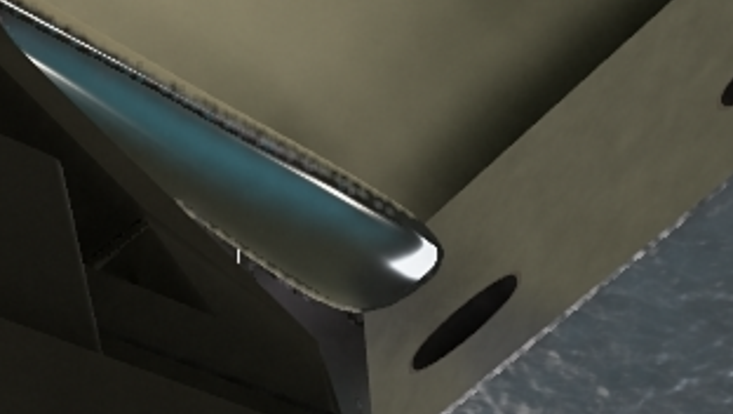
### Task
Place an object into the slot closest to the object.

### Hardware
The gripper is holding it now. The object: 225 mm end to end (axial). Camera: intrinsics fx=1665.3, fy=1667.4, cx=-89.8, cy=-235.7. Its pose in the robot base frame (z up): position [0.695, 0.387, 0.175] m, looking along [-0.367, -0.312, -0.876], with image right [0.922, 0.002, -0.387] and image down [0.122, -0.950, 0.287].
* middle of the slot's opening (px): (463, 323)
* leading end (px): (411, 288)
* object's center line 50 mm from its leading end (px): (122, 102)
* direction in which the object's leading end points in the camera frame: [0.79, 0.54, 0.30]
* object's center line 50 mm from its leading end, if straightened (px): (92, 85)
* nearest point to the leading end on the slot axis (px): (429, 301)
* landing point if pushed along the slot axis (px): (444, 309)
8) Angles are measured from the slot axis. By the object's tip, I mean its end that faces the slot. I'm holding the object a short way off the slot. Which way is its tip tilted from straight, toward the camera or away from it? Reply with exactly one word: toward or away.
away
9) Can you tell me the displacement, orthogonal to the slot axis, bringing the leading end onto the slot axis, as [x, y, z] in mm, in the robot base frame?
[2.6, 1.8, 4.6]
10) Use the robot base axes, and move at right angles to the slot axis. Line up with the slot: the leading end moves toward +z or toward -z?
+z
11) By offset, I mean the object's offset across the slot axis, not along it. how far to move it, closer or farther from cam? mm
closer, 6 mm
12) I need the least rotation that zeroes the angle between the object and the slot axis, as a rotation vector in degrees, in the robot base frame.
[-4, -9, 7]
